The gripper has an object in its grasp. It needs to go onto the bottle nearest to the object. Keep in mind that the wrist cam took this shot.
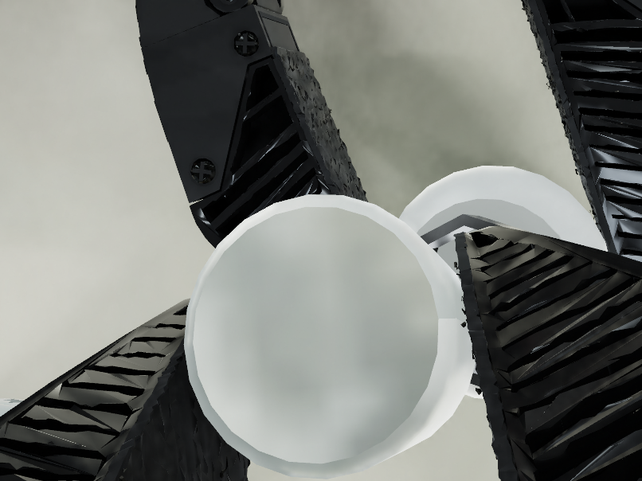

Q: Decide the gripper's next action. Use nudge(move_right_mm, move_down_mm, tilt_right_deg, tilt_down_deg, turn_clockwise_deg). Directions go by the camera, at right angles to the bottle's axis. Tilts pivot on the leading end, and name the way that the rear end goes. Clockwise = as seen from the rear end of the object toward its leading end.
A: nudge(11.8, -4.4, -1, 8, 0)

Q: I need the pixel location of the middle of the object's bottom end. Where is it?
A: [365, 339]

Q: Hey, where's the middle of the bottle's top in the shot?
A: [470, 299]

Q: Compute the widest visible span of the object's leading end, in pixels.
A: 229 px

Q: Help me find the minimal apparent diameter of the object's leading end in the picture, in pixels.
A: 219 px

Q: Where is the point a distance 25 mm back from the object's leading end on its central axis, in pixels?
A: [317, 331]

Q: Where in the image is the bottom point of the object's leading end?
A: [362, 457]

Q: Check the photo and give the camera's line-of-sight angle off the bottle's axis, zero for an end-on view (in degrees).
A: 6.9°

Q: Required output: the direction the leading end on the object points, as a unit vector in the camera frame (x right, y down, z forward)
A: [0.16, 0.24, 0.96]

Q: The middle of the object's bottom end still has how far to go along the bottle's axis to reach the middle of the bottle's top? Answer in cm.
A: Unclear from nearly end-on: probably 0.40 to 1.80 cm. A side view would help.

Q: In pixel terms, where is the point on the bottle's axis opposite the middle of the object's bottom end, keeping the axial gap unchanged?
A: [463, 304]

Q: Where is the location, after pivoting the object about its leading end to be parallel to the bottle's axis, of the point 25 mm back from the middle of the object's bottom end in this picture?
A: [313, 368]

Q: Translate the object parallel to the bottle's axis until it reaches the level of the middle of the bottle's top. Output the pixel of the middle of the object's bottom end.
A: [379, 332]
